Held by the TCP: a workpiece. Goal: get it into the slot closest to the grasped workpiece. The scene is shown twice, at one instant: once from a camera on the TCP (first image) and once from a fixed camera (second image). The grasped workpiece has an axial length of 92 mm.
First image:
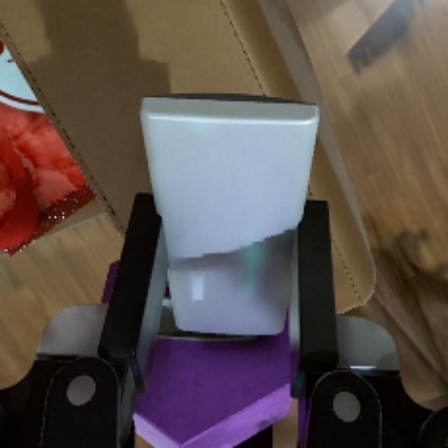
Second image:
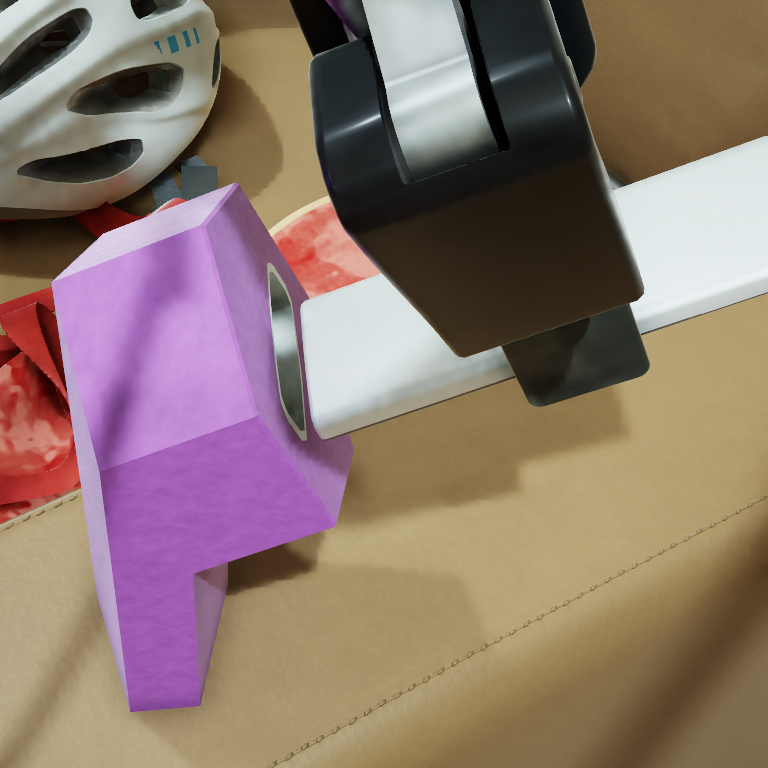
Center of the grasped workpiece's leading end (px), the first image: (229, 322)
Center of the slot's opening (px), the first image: (195, 317)
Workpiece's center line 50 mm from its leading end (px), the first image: (229, 232)
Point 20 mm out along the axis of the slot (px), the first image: (191, 287)
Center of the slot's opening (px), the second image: (286, 348)
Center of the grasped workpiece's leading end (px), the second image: (310, 370)
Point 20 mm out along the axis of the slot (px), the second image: (382, 314)
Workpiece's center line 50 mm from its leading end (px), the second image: (568, 280)
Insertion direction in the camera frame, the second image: [-0.93, 0.32, 0.19]
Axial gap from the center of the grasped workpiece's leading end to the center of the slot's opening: 5.5 mm
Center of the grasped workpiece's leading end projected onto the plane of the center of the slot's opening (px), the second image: (283, 380)
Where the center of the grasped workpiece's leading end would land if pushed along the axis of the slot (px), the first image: (230, 330)
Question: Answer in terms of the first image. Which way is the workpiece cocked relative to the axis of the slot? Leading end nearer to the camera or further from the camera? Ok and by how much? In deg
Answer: 0°
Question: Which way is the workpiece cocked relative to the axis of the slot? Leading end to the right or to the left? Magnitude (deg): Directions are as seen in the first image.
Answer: Left, 1°
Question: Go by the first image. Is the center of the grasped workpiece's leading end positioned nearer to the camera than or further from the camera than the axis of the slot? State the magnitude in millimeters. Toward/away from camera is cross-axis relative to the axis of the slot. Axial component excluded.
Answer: Nearer, 5.4 mm
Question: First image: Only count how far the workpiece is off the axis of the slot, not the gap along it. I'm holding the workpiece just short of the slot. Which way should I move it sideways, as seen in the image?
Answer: Left.
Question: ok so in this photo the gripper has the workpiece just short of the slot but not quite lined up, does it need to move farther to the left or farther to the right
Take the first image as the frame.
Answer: farther to the left
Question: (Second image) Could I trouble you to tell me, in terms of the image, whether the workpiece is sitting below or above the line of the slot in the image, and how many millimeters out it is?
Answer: Below, 5.3 mm
